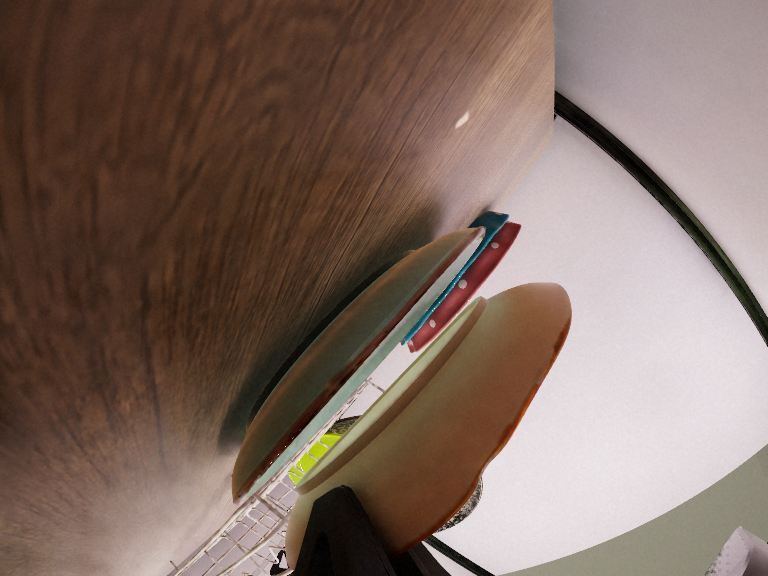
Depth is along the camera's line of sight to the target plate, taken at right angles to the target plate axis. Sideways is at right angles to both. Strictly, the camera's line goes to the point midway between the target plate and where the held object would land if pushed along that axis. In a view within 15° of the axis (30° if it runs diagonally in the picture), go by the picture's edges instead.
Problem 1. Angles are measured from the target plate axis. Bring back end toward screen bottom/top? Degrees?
Toward screen top, 2°
